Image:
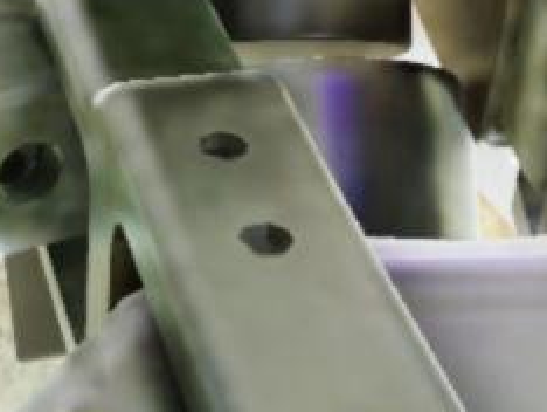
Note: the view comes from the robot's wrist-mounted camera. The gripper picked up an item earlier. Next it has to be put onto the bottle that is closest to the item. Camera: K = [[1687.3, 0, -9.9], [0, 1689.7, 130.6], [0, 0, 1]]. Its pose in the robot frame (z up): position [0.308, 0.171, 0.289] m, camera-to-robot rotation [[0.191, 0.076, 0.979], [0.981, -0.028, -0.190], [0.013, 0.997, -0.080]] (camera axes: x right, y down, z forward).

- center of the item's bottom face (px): [300, 93]
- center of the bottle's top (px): [277, 56]
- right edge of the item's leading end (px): [465, 83]
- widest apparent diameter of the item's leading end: 325 px
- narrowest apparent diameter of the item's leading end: 68 px
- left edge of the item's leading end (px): [140, 102]
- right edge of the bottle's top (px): [414, 51]
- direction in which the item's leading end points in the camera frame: [-0.02, -0.98, 0.20]
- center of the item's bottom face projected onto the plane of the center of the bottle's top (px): [299, 55]
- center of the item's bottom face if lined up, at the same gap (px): [278, 93]

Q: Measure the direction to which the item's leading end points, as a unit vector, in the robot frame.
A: [0.11, -0.03, -0.99]

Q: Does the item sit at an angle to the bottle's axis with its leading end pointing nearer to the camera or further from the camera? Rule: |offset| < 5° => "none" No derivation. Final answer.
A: further

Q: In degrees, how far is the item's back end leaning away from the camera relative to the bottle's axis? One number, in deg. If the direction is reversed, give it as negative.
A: -6.6

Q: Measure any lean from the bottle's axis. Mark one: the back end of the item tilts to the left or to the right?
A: right

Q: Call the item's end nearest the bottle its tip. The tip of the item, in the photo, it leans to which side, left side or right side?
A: left

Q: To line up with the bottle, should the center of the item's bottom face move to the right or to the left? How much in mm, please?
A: left, 2.0 mm

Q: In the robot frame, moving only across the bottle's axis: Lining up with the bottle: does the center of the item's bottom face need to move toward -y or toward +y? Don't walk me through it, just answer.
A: -y

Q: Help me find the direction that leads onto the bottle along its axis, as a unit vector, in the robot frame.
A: [0.00, 0.00, -1.00]

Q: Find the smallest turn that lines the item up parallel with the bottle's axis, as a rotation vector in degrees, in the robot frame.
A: [2, 7, 0]
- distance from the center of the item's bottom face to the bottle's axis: 2.0 mm
